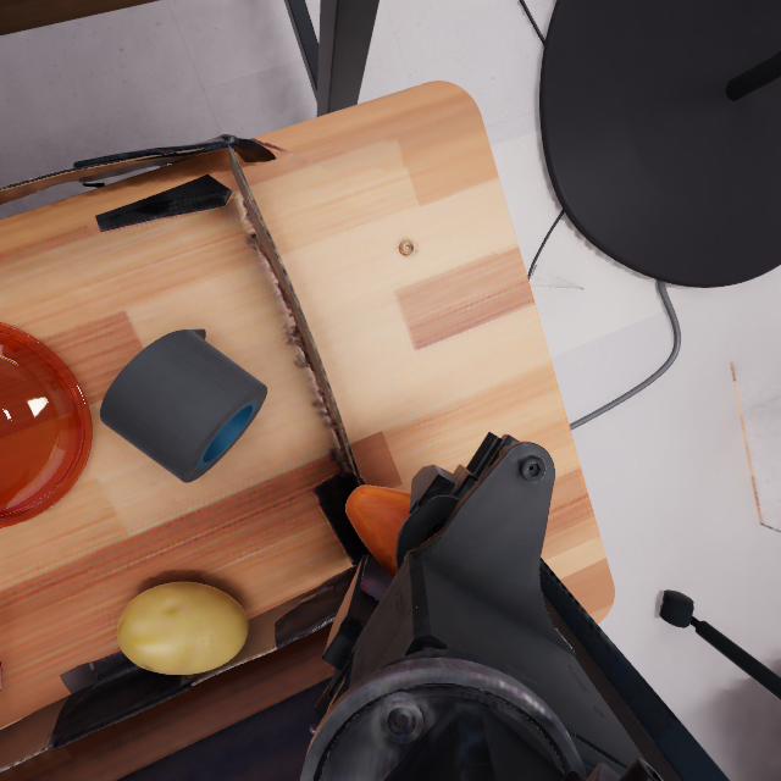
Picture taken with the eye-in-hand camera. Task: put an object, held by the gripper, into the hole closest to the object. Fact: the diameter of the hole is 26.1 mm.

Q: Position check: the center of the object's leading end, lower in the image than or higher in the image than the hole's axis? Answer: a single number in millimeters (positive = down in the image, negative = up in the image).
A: -8.0

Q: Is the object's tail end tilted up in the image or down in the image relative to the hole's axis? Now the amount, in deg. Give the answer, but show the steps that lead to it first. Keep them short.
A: Leading end at [349, 495]
20 mm back along its center line: [394, 525]
If it were straight, that would be at [392, 526]
The difference has a component of 2.4 px up in the image
At about 2.74 px/mm, that's 2.4 / 2.74 = 0.9 mm
Its tail end leans asin(0.9 / 20) = 3° that way, so its leading end points down in the image
Answer: up, 3°
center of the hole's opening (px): [228, 433]
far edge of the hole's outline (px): [235, 437]
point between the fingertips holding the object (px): [412, 534]
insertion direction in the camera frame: [-0.80, -0.60, -0.02]
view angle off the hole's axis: 78°
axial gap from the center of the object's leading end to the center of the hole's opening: 49.9 mm
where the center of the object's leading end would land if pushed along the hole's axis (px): [243, 416]
